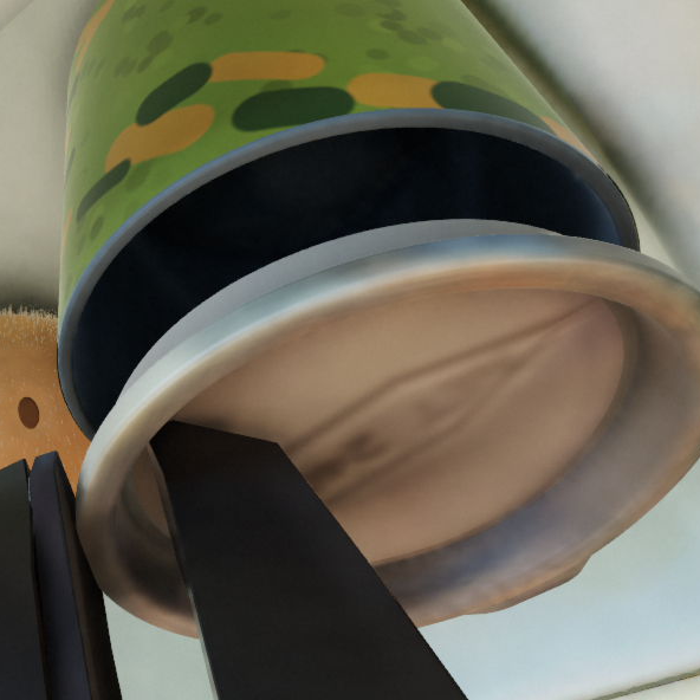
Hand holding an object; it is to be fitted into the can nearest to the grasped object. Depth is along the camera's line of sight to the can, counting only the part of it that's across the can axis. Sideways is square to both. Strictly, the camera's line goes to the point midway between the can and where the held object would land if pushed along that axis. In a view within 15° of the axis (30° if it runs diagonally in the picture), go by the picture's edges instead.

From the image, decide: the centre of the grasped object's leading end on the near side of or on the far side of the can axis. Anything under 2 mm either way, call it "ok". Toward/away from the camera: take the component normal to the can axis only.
far side
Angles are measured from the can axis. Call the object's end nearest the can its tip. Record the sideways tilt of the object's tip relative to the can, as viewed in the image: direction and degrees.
Left, 4°
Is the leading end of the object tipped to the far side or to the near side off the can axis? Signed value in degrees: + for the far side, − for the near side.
1
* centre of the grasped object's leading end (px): (368, 435)
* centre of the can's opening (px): (341, 364)
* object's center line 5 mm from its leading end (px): (384, 473)
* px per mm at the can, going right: 9.1
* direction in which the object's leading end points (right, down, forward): [-0.14, -0.69, 0.71]
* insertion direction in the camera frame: [-0.07, -0.72, 0.69]
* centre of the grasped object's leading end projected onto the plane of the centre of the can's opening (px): (352, 386)
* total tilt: 4°
